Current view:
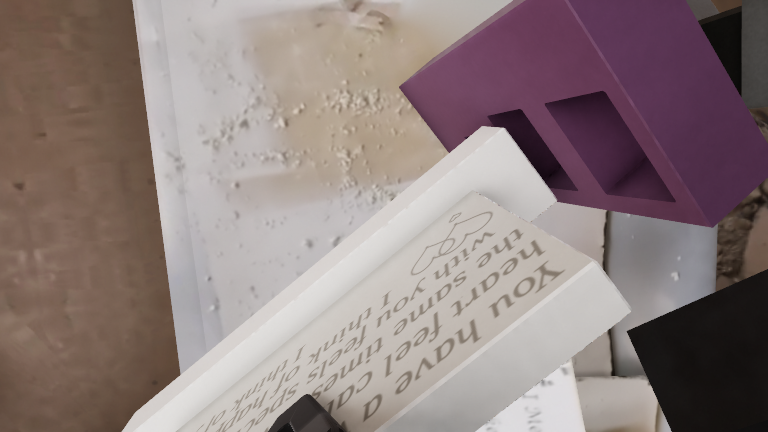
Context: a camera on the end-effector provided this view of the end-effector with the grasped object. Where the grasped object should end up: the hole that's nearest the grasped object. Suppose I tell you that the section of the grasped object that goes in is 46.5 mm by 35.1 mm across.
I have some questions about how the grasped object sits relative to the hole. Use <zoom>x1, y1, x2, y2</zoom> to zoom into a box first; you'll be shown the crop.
<zoom>280, 40, 640, 400</zoom>
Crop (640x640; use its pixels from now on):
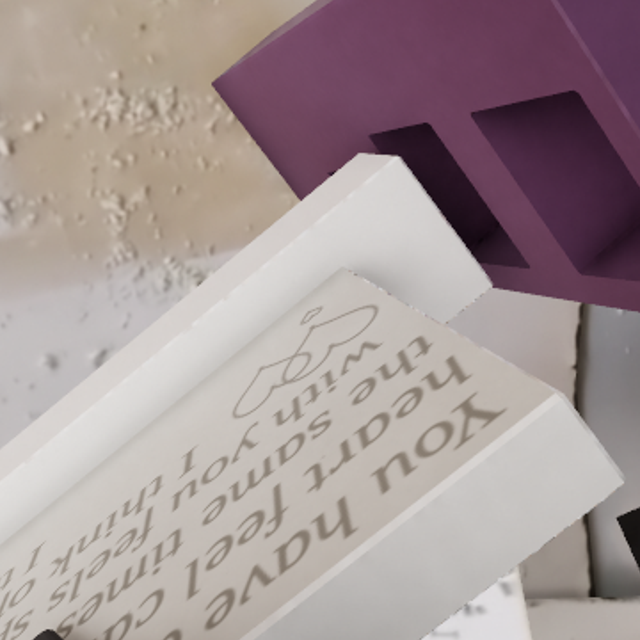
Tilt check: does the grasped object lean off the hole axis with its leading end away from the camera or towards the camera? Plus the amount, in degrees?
Towards, 8 deg
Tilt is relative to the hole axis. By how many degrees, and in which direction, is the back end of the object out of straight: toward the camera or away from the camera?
8°, away from the camera
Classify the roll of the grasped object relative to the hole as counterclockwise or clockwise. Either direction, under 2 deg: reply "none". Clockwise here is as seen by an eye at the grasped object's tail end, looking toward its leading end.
none
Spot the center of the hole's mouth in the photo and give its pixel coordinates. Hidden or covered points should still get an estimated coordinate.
x=445, y=198
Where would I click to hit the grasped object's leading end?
x=424, y=215
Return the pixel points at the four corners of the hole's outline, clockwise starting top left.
x=367, y=135, x=428, y=121, x=531, y=269, x=458, y=260
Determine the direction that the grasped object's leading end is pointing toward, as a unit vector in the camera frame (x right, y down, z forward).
[0.77, -0.63, -0.07]
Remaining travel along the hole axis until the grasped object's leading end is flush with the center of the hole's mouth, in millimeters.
6.5 mm
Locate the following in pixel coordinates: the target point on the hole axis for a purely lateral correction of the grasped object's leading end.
x=428, y=212
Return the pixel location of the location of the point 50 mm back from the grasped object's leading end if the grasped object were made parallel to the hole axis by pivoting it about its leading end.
x=296, y=327
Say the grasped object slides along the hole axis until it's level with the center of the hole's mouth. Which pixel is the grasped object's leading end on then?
x=441, y=201
